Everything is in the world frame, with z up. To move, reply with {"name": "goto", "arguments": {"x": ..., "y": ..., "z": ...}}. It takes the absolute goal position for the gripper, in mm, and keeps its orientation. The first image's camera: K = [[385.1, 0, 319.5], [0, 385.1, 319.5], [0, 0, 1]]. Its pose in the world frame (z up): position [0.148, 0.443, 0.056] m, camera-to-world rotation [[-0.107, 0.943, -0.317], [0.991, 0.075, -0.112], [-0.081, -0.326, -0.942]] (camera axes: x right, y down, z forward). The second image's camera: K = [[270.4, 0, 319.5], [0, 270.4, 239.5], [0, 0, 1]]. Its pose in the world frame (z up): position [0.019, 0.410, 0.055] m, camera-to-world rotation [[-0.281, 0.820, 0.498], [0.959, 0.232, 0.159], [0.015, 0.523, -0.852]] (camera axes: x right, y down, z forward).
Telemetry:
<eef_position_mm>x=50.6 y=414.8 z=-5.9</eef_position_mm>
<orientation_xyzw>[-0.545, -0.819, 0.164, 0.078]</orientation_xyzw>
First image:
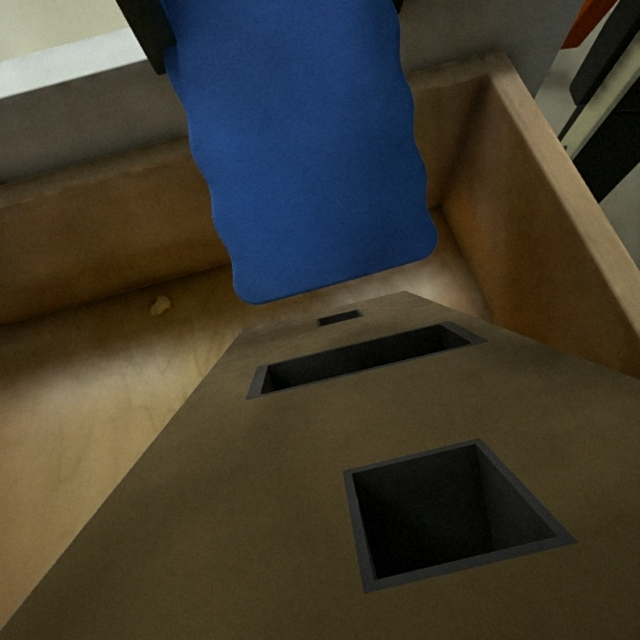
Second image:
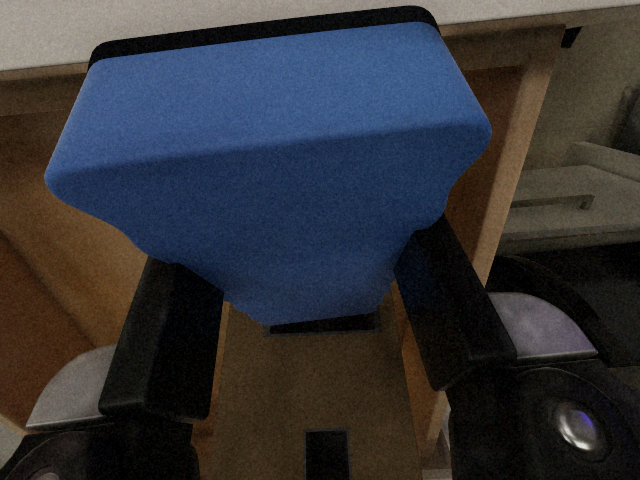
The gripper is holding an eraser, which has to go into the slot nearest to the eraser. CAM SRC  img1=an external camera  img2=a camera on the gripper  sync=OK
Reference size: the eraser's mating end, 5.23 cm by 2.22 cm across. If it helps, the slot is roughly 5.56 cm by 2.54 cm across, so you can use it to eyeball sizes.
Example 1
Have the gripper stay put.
{"name": "goto", "arguments": {"x": 50.6, "y": 414.8, "z": -5.9}}

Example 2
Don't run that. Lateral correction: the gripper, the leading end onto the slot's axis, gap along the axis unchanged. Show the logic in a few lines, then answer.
Now at x=50.6 y=414.8 z=-5.9
Move by x=-0.6 y=1.4 z=-0.3
x: 50.6 - 0.6 = 50.0
y: 414.8 + 1.4 = 416.2
z: -5.9 - 0.3 = -6.2
=> {"name": "goto", "arguments": {"x": 50.0, "y": 416.2, "z": -6.2}}
